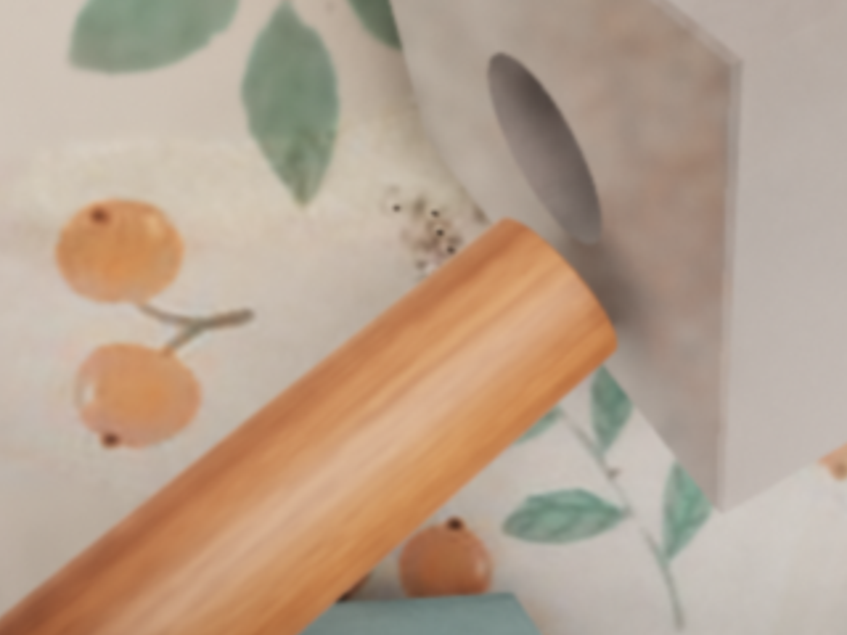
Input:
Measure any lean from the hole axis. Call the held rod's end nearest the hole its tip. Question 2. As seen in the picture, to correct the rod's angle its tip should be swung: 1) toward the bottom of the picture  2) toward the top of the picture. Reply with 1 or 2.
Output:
1

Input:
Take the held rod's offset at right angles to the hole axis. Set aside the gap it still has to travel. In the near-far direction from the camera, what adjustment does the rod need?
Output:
Move it nearer the camera.

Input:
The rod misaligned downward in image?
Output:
Yes

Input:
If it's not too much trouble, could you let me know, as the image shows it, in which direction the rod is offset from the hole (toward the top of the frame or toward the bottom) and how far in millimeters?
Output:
Toward the bottom of the frame, 18.0 mm

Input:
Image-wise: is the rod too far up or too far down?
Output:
Too far down
